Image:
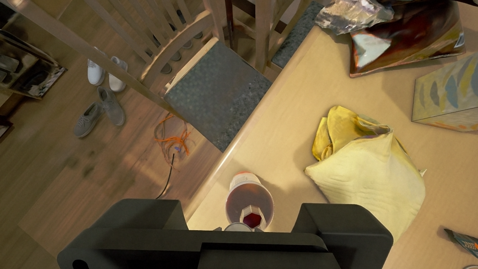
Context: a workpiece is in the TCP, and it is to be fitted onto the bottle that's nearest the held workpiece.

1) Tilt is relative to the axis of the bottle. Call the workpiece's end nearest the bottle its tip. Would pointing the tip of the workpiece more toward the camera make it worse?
No

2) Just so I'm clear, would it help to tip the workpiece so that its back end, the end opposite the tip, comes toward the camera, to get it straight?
No

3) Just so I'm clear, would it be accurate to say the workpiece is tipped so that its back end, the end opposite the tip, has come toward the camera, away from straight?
Yes

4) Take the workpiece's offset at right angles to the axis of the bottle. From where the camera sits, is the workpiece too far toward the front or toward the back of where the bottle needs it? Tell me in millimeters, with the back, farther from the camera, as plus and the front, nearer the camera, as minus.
+10.5 mm

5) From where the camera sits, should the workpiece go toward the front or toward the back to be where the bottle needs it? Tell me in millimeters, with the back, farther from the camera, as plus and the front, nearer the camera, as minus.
-10.5 mm

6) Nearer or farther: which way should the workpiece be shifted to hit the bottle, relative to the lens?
Nearer

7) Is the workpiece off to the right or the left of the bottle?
It's off to the left.

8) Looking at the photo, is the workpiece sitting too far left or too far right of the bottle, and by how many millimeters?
Too far left, 15.5 mm

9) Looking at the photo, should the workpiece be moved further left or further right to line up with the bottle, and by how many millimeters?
Further right, 15.5 mm
